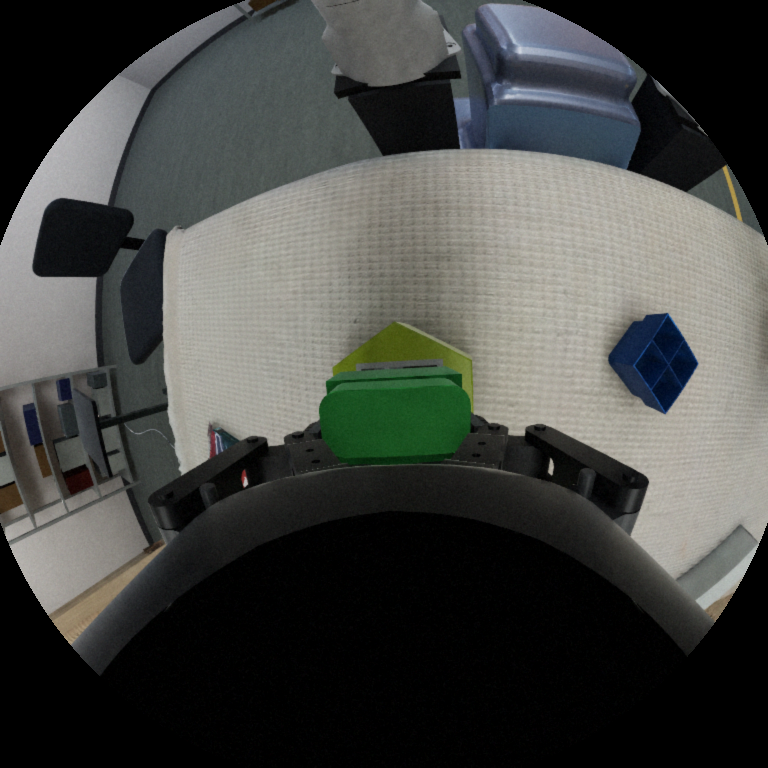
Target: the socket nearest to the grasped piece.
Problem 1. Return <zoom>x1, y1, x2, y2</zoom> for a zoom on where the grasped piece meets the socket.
<zoom>290, 270, 520, 500</zoom>
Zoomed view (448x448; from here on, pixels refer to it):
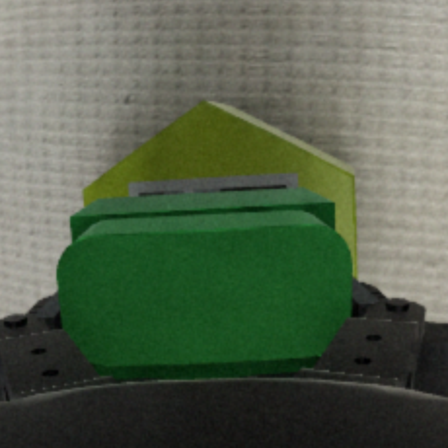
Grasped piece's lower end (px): [206, 293]
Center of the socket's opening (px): [215, 263]
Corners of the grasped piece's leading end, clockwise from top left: [97, 198], [305, 187], [305, 379], [114, 387]
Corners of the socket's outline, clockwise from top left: [138, 192], [286, 185], [292, 334], [152, 332]
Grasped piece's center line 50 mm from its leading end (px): [208, 358]
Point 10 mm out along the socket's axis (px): [209, 269]

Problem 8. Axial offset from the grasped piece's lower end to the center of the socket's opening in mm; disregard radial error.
Can't tell exactly from this far: probably 63 to 88 mm. A closer look would help.
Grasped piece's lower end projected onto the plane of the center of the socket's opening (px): [246, 247]

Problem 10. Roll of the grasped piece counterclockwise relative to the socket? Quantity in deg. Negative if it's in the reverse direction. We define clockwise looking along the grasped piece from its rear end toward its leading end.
-1

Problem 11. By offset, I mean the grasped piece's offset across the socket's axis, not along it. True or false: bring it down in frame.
True

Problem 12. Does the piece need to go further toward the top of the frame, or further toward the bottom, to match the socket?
Further toward the bottom

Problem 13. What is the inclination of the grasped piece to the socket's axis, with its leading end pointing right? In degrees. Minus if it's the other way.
-15
